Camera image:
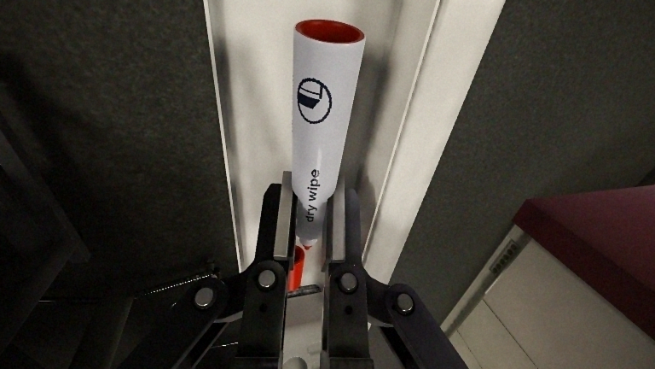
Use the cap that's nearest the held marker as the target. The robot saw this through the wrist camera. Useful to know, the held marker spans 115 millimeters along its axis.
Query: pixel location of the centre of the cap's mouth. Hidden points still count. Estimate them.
(291, 254)

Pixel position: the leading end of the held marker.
(306, 249)

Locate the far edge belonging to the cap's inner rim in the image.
(292, 246)

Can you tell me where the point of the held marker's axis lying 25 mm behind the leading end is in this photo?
(309, 225)

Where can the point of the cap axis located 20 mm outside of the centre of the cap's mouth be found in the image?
(292, 230)

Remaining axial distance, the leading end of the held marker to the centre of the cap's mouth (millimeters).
7.1 mm

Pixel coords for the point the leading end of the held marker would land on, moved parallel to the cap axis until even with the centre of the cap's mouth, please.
(306, 257)

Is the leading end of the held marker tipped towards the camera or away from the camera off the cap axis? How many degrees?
12° away

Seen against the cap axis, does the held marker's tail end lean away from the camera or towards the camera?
towards

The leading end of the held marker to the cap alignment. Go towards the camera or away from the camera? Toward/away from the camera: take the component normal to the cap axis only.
away

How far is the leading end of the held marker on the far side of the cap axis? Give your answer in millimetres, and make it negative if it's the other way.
-2.1
